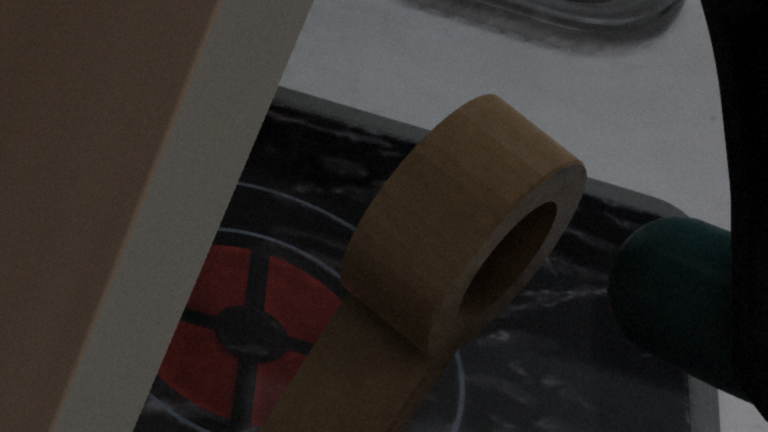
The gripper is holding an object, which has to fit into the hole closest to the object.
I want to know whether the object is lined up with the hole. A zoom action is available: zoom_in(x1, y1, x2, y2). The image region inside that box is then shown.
zoom_in(388, 20, 768, 400)
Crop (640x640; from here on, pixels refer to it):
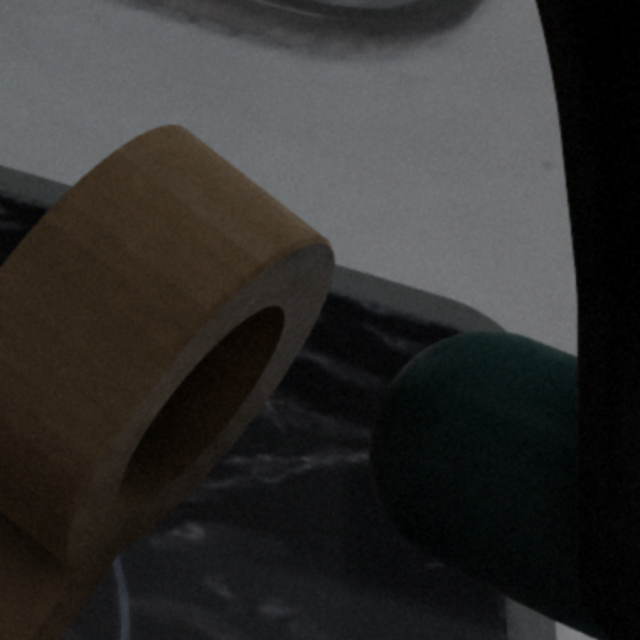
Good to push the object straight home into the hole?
Not yet. Tilt the object's tail end 14° down in the image and 12° farther from the camera, pivoting on its leading end. Move the object 12 mm down in the image and 5 mm closer to the camera. Then slide it straight in.
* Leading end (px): x=391, y=410
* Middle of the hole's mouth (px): x=202, y=407
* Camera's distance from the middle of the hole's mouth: 51.5 cm
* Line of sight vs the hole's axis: 76°
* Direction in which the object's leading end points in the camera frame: [-0.81, -0.35, 0.47]
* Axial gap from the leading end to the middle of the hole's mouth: 15 mm
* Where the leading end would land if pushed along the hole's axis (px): x=282, y=323
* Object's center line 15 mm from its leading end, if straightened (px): x=500, y=496
